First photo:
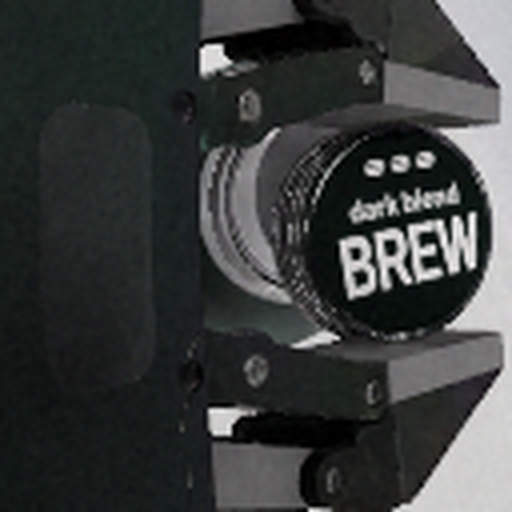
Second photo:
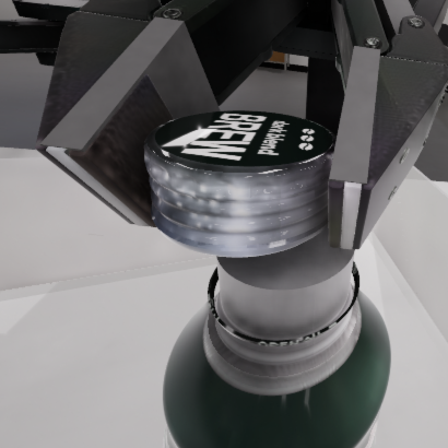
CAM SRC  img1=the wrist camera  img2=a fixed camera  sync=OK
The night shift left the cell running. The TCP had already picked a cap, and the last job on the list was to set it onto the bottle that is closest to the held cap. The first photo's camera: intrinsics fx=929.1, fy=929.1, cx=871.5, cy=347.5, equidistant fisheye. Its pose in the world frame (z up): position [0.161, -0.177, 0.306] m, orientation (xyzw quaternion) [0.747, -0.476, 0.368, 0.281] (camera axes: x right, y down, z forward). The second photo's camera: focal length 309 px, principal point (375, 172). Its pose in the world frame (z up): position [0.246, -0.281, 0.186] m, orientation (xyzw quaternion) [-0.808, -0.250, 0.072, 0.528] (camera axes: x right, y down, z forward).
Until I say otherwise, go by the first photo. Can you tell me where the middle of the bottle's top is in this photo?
(335, 193)

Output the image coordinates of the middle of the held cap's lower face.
(364, 233)

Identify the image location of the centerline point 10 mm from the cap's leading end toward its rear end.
(386, 232)

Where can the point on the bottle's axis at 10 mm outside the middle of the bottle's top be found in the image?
(355, 189)

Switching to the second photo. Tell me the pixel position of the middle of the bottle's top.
(289, 237)

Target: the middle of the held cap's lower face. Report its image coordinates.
(254, 205)

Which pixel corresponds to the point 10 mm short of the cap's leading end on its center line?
(253, 167)

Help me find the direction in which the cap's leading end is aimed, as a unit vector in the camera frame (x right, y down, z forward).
[-0.14, 0.90, 0.42]

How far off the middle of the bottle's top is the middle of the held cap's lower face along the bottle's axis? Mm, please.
10 mm

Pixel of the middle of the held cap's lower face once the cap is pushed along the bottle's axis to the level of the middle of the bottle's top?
(255, 238)

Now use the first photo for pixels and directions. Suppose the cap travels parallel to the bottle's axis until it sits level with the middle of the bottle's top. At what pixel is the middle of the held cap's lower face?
(345, 234)

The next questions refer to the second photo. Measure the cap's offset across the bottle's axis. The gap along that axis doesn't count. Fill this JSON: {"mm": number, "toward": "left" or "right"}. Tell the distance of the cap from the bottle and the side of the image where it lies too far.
{"mm": 8, "toward": "left"}

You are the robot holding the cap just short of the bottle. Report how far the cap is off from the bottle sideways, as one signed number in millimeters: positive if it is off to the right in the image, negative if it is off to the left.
-8 mm

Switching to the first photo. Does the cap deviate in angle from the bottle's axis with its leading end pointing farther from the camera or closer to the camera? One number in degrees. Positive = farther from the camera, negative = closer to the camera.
1

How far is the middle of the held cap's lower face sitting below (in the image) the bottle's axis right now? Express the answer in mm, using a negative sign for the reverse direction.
8
